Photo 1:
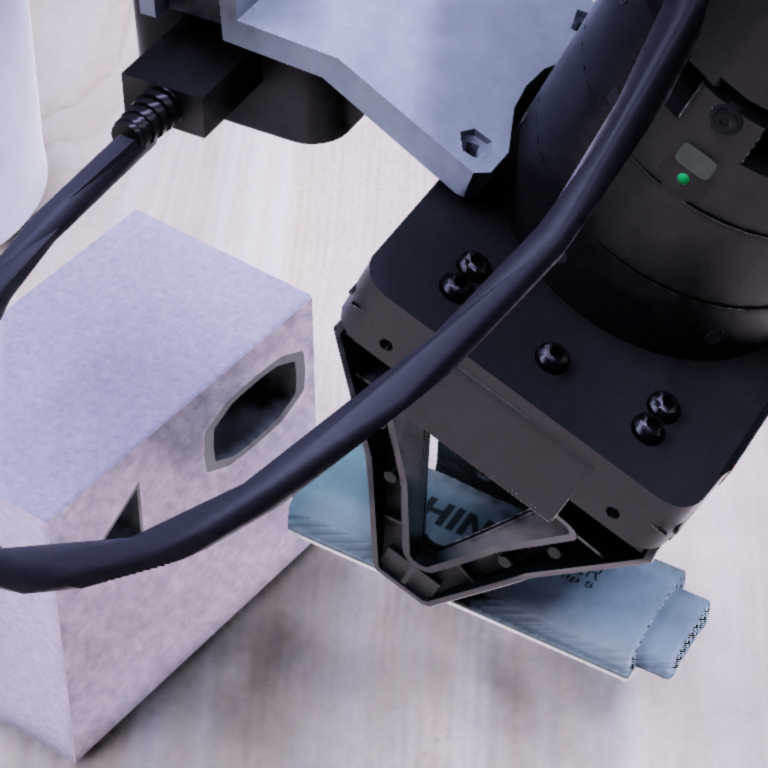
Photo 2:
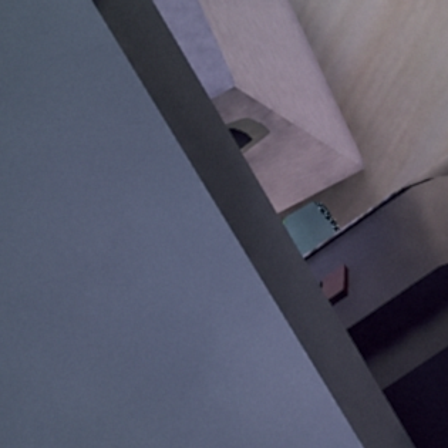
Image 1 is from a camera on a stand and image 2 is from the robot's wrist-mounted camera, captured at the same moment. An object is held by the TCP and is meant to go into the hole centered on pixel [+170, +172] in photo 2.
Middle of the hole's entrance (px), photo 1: (255, 411)
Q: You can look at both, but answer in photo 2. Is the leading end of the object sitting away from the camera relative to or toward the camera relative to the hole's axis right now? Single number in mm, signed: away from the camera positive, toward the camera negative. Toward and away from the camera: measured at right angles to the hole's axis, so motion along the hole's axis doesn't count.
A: 13.5
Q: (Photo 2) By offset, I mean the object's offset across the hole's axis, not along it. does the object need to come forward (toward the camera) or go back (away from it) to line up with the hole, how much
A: forward, 13.5 mm
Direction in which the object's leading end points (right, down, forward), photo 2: [-0.55, -0.83, 0.09]
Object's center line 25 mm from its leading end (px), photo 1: (429, 530)
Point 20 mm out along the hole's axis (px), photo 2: (223, 294)
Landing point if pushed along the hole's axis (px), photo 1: (269, 458)
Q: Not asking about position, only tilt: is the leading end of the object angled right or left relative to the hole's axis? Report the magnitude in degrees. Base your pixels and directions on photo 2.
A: 9° left
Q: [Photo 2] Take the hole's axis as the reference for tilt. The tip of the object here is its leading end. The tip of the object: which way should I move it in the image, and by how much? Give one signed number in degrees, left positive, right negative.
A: -9°
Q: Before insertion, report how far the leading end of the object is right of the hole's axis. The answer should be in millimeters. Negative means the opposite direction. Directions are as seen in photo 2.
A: 8.3
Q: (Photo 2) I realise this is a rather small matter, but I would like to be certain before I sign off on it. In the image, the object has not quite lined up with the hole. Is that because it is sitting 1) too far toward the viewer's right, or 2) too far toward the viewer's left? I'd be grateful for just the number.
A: 1
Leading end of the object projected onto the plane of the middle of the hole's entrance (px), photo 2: (231, 176)
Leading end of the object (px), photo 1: (318, 483)
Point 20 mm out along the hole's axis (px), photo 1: (336, 452)
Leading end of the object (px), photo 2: (261, 244)
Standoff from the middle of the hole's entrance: 12.4 mm
